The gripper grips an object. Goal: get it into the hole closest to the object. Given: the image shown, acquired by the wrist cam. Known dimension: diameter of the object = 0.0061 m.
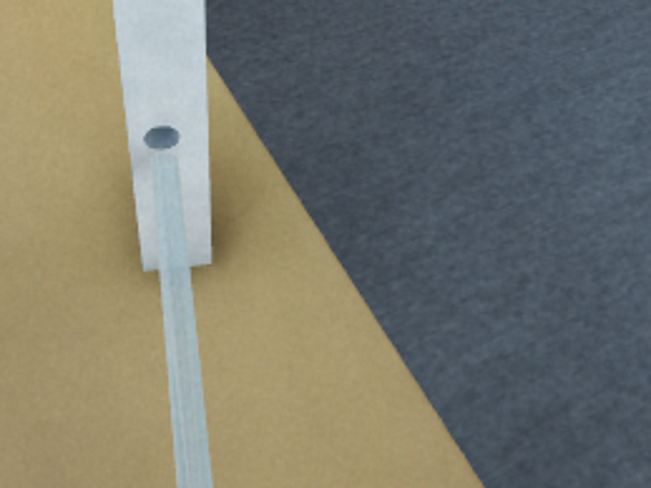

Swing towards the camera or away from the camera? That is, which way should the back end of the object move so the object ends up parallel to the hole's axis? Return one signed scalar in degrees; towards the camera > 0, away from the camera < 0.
-1

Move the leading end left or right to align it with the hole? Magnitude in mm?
Left, 0.2 mm

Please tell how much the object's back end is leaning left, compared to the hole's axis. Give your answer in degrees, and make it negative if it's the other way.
-1

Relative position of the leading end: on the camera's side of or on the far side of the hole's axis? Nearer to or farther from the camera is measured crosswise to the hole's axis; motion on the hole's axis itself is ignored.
Far side

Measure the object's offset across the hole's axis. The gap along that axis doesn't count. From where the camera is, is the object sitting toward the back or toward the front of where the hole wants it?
back

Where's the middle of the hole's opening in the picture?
(161, 138)

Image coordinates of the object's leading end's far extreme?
(165, 169)

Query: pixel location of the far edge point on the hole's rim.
(162, 149)

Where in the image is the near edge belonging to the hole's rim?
(160, 126)

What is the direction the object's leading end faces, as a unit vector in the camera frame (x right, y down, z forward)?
[-0.16, -0.70, 0.69]

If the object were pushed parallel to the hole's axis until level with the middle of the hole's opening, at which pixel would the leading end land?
(163, 148)

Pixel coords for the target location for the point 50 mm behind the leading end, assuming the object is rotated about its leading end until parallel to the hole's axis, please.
(180, 363)

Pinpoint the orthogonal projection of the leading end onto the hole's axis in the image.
(162, 150)

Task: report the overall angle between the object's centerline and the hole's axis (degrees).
1°
